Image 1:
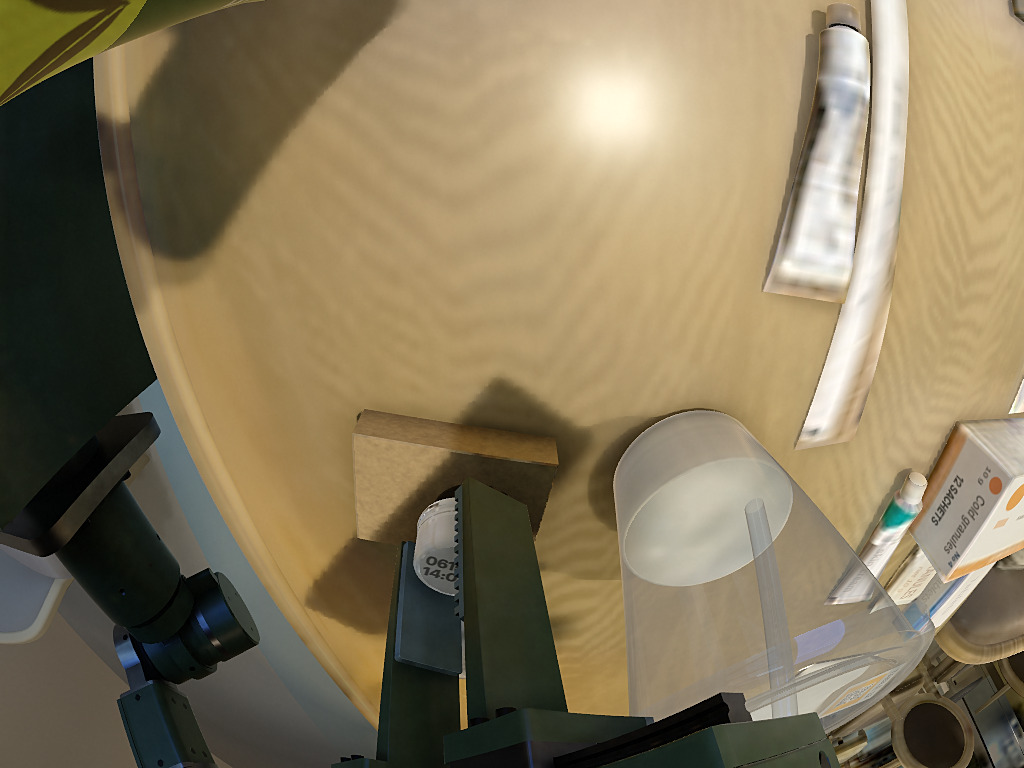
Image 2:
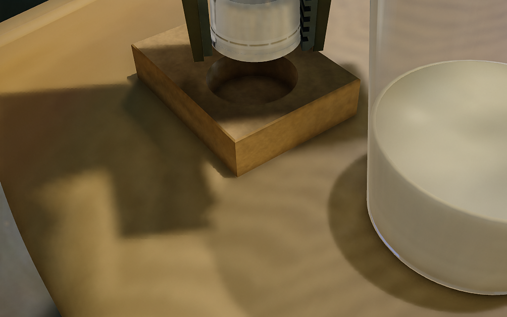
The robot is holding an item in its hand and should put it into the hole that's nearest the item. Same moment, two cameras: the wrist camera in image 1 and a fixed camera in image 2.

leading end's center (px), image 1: (464, 529)
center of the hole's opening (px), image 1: (475, 516)
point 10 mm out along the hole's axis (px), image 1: (473, 535)
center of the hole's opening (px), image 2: (252, 76)
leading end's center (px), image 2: (255, 37)
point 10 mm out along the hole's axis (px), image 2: (251, 52)
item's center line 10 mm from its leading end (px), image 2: (255, 11)
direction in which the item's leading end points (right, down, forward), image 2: [0.02, 0.72, 0.69]
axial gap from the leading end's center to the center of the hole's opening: 12 mm
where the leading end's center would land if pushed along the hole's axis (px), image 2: (256, 66)
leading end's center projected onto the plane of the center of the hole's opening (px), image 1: (466, 505)

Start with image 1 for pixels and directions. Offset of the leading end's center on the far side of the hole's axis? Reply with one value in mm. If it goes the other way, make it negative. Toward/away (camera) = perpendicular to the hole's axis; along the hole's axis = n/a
-5
